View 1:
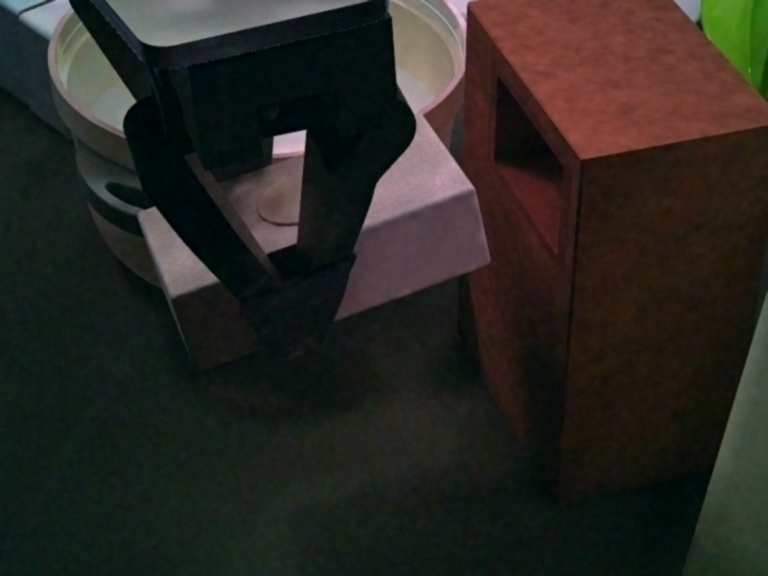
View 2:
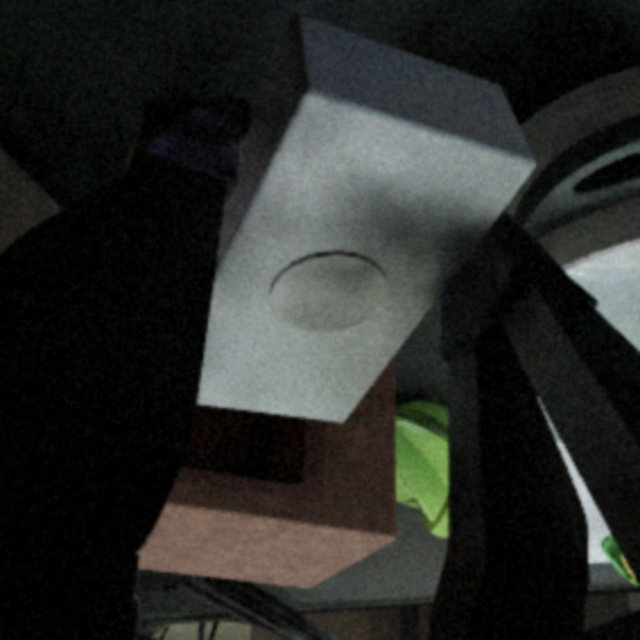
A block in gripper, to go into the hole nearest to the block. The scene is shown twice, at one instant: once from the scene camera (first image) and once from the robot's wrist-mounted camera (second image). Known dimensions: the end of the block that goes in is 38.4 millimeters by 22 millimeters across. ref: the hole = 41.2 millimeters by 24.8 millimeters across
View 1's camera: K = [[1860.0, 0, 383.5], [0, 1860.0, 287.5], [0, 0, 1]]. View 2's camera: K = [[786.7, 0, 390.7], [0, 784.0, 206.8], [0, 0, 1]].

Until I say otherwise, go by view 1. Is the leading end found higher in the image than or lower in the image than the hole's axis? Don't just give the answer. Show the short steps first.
Leading end at (456,186), hole at (527,164)
Gap along the axis ≈ 17.1 mm
Pushed straight in, it lands at (524,173)
Its miss has a component of 8.7 px down in the image
Scale that way ≈ 4.26 px/mm
Offset = 8.7 / 4.26 = 2.0 mm
Answer: lower
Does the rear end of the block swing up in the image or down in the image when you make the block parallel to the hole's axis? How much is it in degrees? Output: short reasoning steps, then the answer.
Leading end at (456,186)
50 mm back along its center line: (254,259)
If it were straight, that would be at (248,224)
The difference has a component of 35.3 px down in the image
At about 4.38 px/mm, that's 35.3 / 4.38 = 8.1 mm
Its rear end leans asin(8.1 / 50) = 9° that way, so its leading end points up in the image
Answer: up, 9°
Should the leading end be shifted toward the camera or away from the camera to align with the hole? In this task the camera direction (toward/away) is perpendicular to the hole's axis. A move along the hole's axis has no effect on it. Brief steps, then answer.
View 1: leading end at (456,186), hole at (527,164)
View 2: leading end at (251,366), hole at (216,413)
Let g be the gap along the axis, d the offset away from view 1's camera, and s the offset downward in view 1
s ≈ 2.1 mm
In view 1 it looks 17.2 mm out along the axis: 0.94 g + 0.33 d = 17.2
In view 2 it looks 11.1 mm out along the axis: 0.46 g + 0.81 d + 0.36 s = 11.1
Solving: g = 17.3 mm, d = 3.0 mm
Answer: toward
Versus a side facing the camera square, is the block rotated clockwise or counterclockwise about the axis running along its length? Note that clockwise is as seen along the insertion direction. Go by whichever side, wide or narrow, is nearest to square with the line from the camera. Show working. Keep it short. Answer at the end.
Across its leading end, its midline runs from (447,147) to (464,223)
Square to the camera, that would run from (440,141) to (472,230)
So it's rolled about 34° clockwise
Answer: clockwise
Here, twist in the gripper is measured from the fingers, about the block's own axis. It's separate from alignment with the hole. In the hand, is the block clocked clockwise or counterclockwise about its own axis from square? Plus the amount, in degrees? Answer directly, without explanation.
counterclockwise, 7°
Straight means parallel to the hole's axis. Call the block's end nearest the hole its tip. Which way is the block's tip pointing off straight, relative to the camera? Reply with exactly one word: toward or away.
toward
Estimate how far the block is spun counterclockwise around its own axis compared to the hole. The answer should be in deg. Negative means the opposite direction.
4
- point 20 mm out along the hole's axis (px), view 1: (446,178)
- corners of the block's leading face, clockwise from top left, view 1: (420,109), (476,187), (492,265), (437,185)
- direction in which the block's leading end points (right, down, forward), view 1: [0.93, -0.34, 0.13]
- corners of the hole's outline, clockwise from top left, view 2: (130,340), (309,379), (302,486), (105,454)
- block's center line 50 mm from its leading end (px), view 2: (355,189)
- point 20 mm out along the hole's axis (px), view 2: (248,375)
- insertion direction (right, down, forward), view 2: [-0.46, 0.56, 0.69]
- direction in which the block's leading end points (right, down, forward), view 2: [-0.44, 0.70, 0.56]
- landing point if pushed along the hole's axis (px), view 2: (224,399)
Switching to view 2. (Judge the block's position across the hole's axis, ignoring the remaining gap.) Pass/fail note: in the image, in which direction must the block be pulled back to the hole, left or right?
Left
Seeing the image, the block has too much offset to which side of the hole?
The right
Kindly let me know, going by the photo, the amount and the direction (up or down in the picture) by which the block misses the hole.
Up, 3.5 mm
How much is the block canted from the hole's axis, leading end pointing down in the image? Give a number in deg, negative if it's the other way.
11
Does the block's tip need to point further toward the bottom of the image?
No
